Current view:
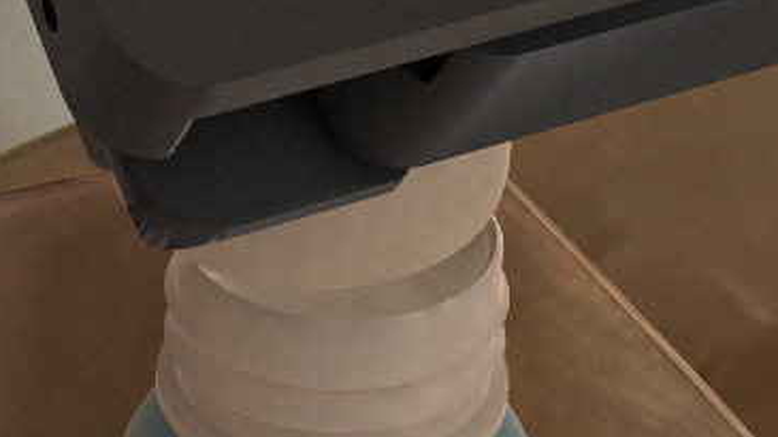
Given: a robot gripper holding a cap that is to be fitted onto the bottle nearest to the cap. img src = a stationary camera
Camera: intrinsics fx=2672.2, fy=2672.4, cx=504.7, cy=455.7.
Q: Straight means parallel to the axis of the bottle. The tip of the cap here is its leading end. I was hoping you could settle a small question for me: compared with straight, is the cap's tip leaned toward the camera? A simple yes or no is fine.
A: No

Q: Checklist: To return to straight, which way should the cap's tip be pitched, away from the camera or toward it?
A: The tip should be pitched 7° toward the camera.

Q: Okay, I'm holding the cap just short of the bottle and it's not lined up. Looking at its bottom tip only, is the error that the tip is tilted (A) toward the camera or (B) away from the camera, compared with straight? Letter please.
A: B

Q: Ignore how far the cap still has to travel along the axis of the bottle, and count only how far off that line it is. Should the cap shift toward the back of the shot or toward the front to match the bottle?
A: Toward the back

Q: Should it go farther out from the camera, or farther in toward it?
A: Farther out from the camera, 0.8 mm.

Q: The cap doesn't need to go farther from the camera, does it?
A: Yes, it does.

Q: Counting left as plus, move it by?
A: -3.6 mm

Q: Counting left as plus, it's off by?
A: 3.6 mm

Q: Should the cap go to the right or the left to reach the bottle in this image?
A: The right
